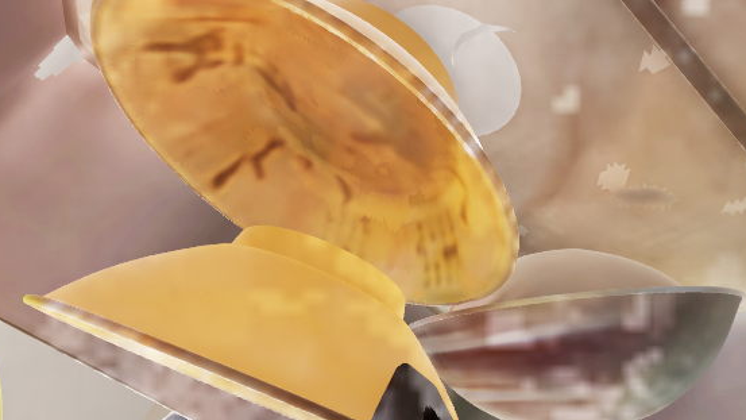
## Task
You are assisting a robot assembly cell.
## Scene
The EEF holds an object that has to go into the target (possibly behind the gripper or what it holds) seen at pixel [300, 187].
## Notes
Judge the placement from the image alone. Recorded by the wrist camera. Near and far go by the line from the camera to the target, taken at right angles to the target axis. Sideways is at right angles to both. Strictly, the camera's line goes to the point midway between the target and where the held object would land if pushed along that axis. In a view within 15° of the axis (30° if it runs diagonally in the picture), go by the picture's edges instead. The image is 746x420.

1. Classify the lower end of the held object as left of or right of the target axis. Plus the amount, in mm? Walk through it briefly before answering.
Leading end at (323, 273), target at (300, 187)
Gap along the axis ≈ 30.6 mm
Pushed straight in, it lands at (355, 218)
Its miss has a component of 63.1 px right
Scale that way ≈ 2.19 px/mm
Offset = 63.1 / 2.19 = 28.8 mm
Answer: right, 28.8 mm
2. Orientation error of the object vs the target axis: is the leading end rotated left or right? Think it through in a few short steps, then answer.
Leading end at (323, 273)
50 mm back along its center line: (272, 383)
If it were straight, that would be at (260, 378)
The difference has a component of 13.2 px right
At about 2.54 px/mm, that's 13.2 / 2.54 = 5.2 mm
Its back end leans asin(5.2 / 50) = 6° that way, so its leading end points left
Answer: left
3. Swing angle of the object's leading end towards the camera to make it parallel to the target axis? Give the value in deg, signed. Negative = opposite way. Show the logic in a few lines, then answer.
If it were straight, the object would be seen about 72° from end-on
It's seen about 73° from end-on
Its back end leans 73 - 72 = 1° away from the camera, so its leading end points towards the camera
Answer: -1
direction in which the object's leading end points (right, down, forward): [0.35, -0.85, 0.39]
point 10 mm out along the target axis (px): (289, 204)
